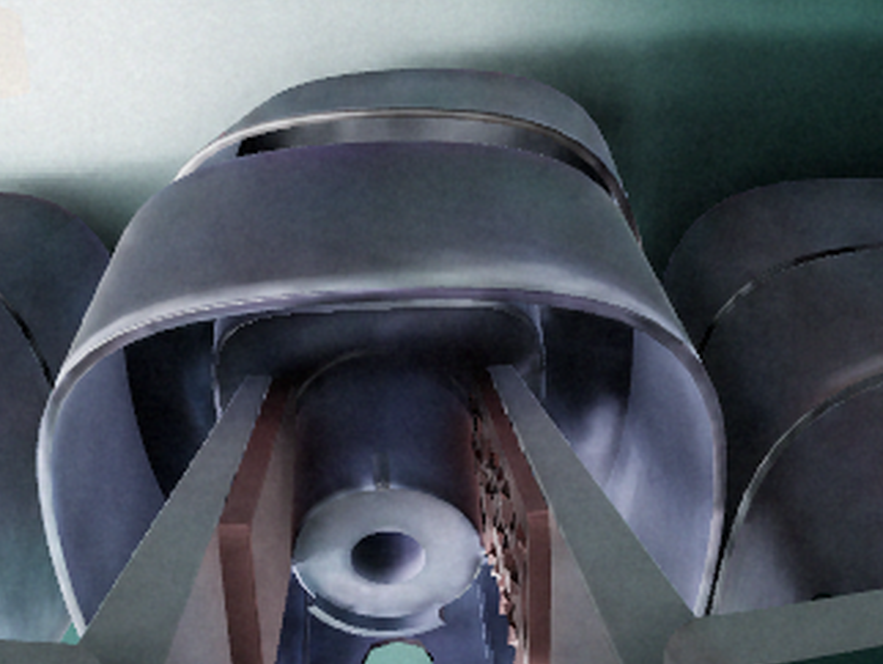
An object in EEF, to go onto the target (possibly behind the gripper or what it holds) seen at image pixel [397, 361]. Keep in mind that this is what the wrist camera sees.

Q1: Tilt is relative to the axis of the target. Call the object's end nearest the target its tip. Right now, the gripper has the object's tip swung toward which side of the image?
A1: Left
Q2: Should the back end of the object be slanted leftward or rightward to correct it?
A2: It should be slanted leftward.
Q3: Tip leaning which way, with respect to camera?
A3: Toward the camera.
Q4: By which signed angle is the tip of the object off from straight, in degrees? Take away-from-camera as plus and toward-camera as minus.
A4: -6°
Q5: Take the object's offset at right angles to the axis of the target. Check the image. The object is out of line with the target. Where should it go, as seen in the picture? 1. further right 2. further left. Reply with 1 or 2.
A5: 1
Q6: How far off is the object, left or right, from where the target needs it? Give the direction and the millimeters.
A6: 1.4 mm left
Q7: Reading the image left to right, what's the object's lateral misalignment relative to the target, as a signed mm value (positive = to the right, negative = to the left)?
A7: -1.4 mm
